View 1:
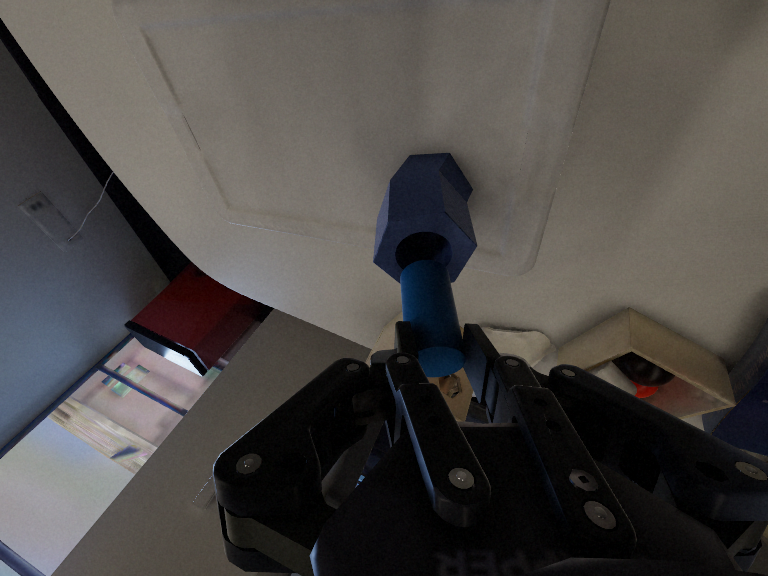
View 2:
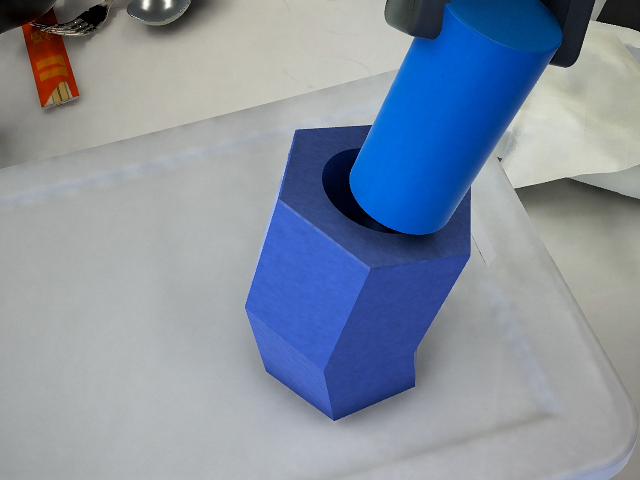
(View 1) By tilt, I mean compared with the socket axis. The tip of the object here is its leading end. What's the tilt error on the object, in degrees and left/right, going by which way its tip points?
3° left

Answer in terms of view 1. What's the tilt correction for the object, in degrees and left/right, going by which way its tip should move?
3° right

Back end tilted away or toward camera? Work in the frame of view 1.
away

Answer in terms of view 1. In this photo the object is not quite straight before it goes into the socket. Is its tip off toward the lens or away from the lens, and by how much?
Toward the lens, 2°

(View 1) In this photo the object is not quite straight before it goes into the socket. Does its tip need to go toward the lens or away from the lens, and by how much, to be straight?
Away from the lens, 2°

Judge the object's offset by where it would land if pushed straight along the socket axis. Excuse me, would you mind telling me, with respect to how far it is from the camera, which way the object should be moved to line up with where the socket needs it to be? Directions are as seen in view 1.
Nearer the camera

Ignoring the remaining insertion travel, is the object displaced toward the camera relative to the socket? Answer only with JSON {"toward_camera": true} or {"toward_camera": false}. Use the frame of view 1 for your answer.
{"toward_camera": false}

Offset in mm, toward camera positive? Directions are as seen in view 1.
-10.3 mm
